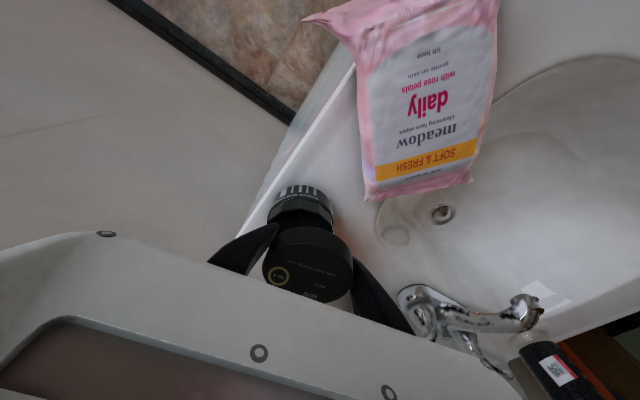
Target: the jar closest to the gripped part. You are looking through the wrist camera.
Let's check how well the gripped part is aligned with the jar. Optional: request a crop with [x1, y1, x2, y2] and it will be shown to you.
[230, 160, 390, 320]
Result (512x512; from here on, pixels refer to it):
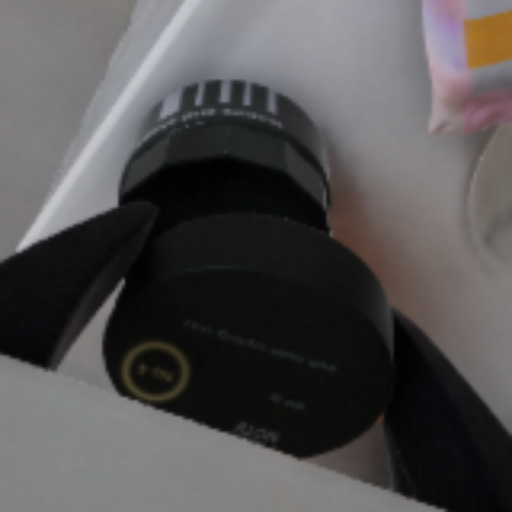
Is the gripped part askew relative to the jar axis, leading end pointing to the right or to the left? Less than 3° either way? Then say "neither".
Right
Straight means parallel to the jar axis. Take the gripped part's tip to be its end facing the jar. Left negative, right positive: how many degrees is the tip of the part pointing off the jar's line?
7°
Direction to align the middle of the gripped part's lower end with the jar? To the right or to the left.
Left
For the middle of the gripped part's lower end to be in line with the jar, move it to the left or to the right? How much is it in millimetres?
Left, 11.2 mm
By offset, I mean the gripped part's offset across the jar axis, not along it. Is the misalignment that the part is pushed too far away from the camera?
Yes
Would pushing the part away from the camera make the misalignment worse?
Yes
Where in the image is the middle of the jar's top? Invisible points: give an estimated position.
(221, 246)
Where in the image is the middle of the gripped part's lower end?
(256, 316)
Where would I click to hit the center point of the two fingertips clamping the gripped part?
(260, 283)
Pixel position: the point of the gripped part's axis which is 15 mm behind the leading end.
(248, 361)
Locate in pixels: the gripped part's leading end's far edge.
(249, 399)
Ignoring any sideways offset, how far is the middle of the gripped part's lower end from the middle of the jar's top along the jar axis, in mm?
21.5 mm
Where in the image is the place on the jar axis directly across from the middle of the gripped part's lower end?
(215, 301)
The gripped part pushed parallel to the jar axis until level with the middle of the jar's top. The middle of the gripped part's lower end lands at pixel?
(258, 261)
